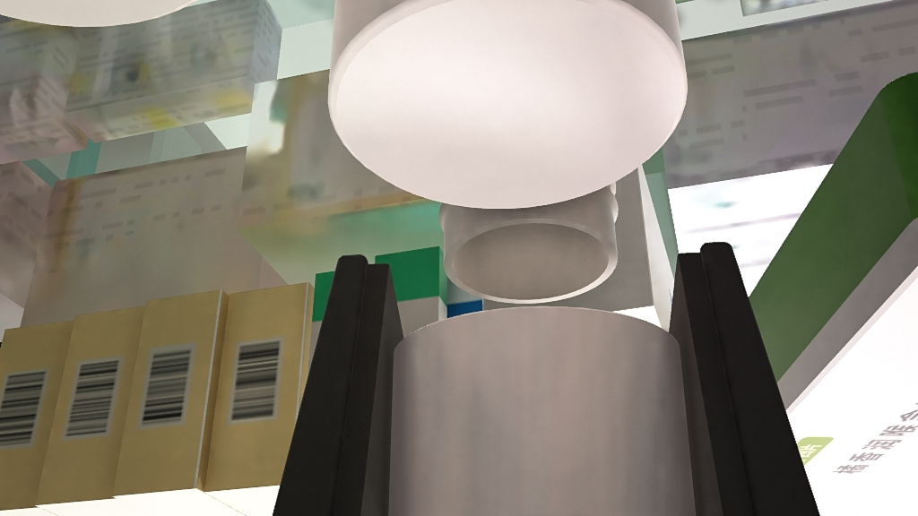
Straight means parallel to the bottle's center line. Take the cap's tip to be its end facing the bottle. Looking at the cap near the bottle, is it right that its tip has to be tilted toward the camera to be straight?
No
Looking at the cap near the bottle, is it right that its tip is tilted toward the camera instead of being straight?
Yes
